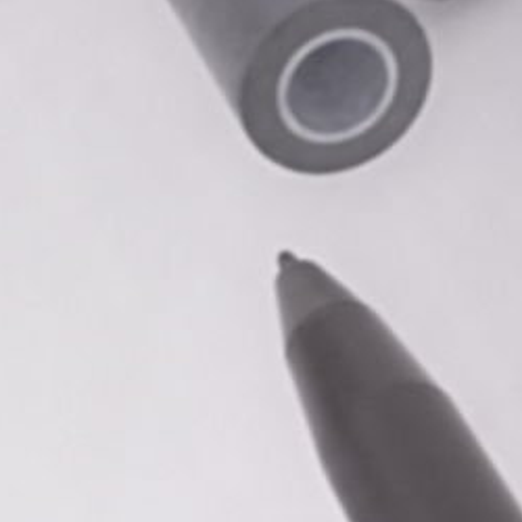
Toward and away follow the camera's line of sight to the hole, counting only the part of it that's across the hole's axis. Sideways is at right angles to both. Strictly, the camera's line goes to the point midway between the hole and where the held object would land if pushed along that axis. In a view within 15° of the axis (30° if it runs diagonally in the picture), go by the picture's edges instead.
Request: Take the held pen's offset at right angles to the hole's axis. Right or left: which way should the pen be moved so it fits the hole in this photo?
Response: right
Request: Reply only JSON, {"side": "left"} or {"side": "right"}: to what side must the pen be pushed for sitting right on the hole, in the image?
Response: {"side": "right"}
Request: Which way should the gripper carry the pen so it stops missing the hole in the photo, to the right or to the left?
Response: It should carry it to the right.
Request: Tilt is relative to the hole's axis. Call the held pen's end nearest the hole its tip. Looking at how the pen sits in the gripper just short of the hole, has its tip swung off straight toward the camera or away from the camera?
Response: Its tip has swung 3° away from the camera.
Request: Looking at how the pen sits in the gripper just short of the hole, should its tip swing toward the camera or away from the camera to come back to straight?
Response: Its tip should swing 3° toward the camera.
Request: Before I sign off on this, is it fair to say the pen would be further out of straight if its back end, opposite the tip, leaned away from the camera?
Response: No
